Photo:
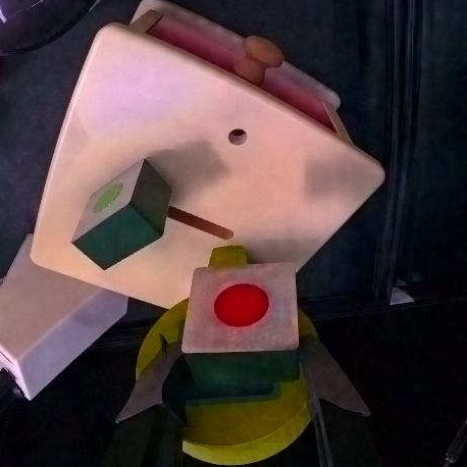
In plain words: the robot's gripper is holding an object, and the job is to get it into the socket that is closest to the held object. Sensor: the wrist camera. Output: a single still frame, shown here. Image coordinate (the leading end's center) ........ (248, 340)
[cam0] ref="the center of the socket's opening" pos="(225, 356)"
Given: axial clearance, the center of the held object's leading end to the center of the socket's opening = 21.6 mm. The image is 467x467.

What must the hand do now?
Turn the object 3 deg counterclockwise, as seen from its rear end. Shift the object 10 mm left and 10 mm away from the camera. Then push it straight in.
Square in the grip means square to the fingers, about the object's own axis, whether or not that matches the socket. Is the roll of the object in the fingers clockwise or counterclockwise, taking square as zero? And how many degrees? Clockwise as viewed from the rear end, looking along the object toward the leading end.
Clockwise, 2 deg
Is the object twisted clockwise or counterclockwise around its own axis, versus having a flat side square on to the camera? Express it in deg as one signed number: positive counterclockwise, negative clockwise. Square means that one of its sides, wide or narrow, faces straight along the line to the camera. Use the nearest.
-11
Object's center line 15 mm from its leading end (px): (243, 315)
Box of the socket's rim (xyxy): [178, 316, 273, 400]
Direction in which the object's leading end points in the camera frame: [0.09, 0.62, 0.78]
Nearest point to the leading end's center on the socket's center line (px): (216, 327)
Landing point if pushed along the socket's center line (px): (254, 368)
